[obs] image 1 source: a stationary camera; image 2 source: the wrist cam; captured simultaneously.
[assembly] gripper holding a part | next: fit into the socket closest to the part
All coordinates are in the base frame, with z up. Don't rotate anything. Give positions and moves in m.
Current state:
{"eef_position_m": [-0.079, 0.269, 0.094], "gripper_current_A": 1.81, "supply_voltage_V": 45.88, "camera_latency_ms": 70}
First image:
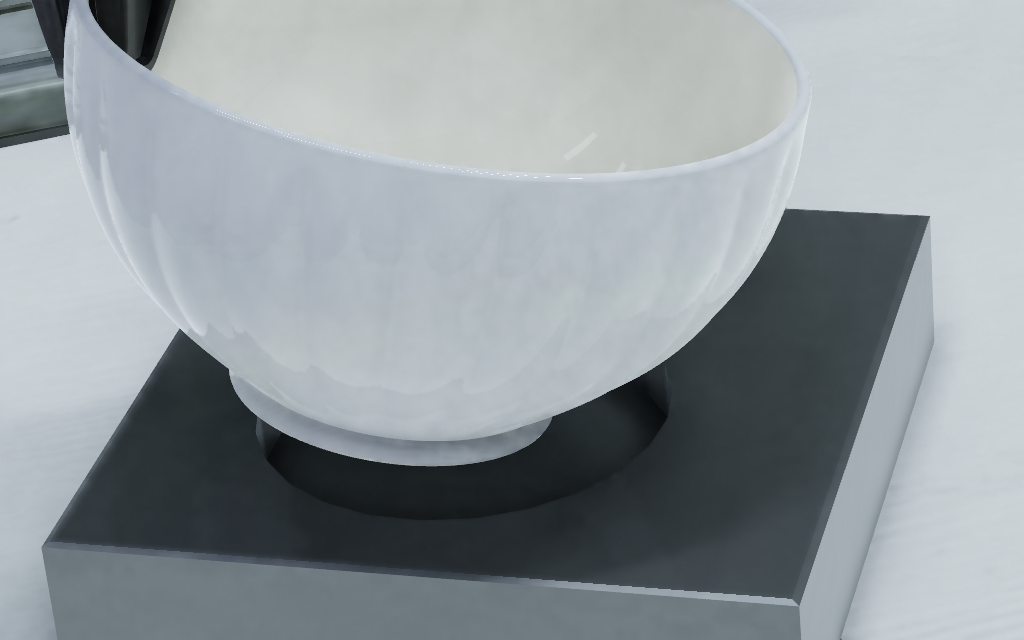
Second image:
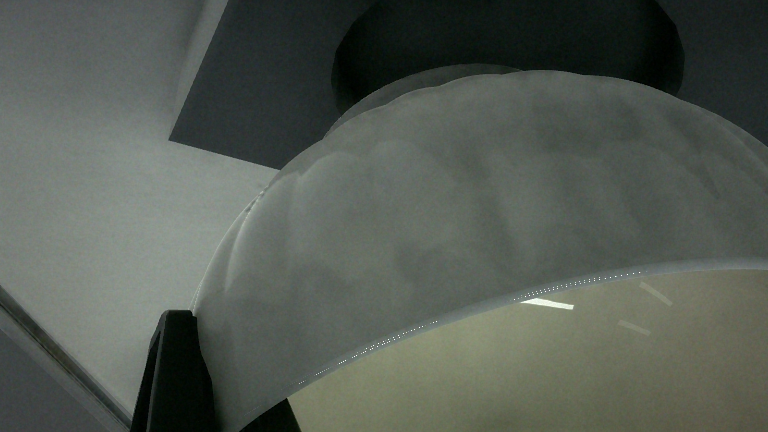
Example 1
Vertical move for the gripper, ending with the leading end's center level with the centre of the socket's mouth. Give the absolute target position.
[-0.079, 0.269, 0.083]
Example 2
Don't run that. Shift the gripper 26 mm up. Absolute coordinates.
[-0.079, 0.269, 0.120]
